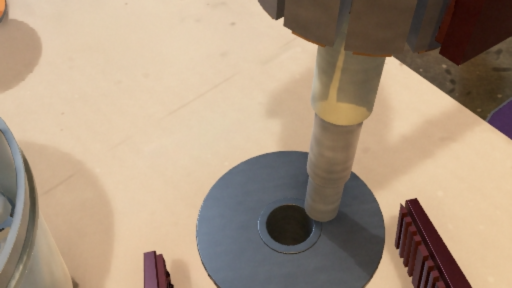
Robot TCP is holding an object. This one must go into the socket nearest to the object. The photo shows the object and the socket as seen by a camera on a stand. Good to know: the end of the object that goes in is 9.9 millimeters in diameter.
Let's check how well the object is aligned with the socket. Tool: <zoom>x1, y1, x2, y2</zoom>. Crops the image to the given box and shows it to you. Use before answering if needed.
<zoom>220, 88, 420, 288</zoom>
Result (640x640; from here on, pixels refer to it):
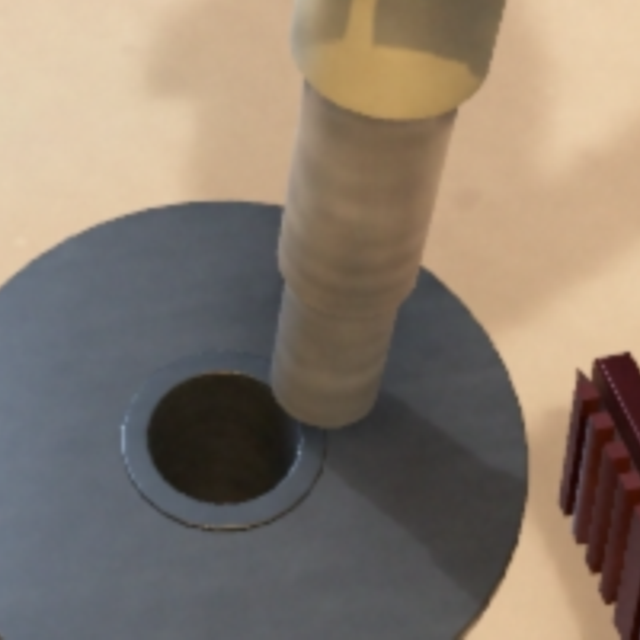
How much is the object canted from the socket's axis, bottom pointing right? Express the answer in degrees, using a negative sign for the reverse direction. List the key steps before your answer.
Bottom at [323, 387]
30 mm back along its center line: [364, 176]
If it were straight, that would be at [339, 189]
The difference has a component of 24.5 px right
At about 12.57 px/mm, that's 24.5 / 12.57 = 1.9 mm
Its top leans asin(1.9 / 30) = 4° that way, so its bottom points left
=> -4
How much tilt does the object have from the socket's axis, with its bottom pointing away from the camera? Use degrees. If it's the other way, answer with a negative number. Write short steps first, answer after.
If it were straight, the object would be seen about 32° from end-on
It's seen about 35° from end-on
Its top leans 35 - 32 = 3° away from the camera, so its bottom points toward the camera
=> -3
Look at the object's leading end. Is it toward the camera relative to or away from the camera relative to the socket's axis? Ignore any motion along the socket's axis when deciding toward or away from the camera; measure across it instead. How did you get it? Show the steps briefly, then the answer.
Bottom at [323, 387], socket at [223, 436]
Gap along the axis ≈ 1.5 mm
Pushed straight in, it lands at [322, 396]
Its miss has a component of 45.9 px away from the camera
Scale that way ≈ 9.4 px/mm
Offset = 45.9 / 9.4 = 4.9 mm
=> away
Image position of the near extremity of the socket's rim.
[219, 503]
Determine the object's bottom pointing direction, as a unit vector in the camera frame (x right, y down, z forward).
[-0.03, 0.65, 0.76]
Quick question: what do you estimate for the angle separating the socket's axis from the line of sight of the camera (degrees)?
30 degrees
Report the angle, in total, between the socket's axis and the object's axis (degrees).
5 degrees
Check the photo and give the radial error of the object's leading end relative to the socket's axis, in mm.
10.2 mm
